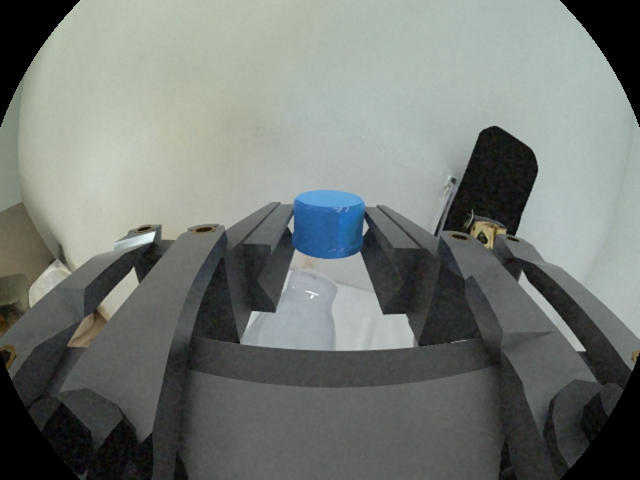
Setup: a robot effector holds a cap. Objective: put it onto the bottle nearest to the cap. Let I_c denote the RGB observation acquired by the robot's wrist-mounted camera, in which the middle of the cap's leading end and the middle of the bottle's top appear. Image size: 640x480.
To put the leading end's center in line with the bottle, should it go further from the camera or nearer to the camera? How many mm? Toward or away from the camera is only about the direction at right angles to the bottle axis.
0.6 mm further

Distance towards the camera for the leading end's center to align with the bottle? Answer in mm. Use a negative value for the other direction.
-0.6

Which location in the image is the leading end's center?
(327, 241)

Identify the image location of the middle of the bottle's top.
(313, 282)

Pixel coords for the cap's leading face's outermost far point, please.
(331, 228)

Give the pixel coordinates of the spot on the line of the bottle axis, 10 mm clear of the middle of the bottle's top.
(319, 267)

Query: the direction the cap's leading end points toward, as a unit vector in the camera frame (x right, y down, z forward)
[-0.03, 0.90, 0.43]

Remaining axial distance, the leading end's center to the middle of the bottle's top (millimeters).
24.7 mm

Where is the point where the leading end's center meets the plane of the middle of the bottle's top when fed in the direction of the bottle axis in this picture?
(313, 283)
